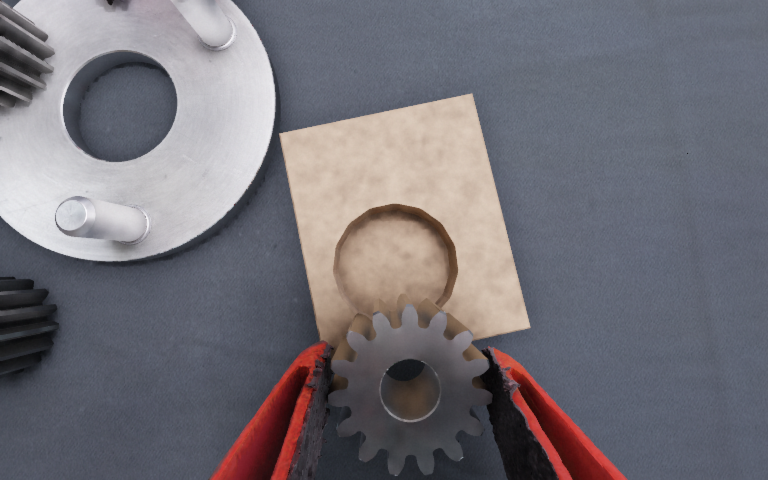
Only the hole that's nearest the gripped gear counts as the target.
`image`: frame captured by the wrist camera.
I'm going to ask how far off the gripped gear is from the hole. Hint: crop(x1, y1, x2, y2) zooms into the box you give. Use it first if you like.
crop(230, 70, 640, 480)
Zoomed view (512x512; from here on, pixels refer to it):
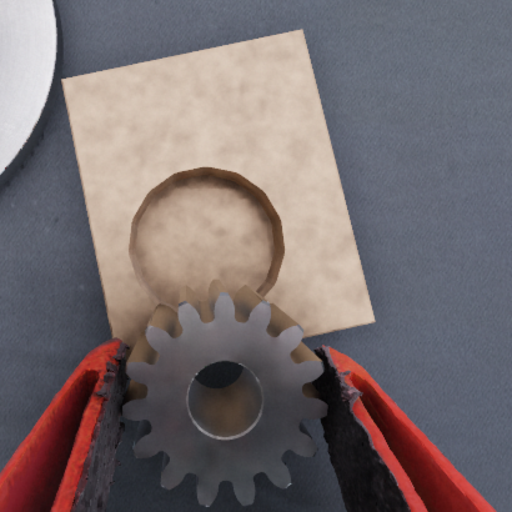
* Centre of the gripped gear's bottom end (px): [216, 359]
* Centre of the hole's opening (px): [206, 244]
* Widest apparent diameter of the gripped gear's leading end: 161 px
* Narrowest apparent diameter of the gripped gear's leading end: 157 px
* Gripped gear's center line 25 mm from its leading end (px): [225, 399]
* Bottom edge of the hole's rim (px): [207, 323]
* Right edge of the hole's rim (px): [285, 244]
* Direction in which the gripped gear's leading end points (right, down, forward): [-0.01, 0.06, 1.00]
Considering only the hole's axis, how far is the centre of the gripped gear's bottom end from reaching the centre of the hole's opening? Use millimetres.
Can't tell exactly when looking along the axis: about 0 to 12 mm. A side view would settle it.
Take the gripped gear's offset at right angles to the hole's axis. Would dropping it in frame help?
No
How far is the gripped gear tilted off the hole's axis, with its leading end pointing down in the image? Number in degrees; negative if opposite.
-1
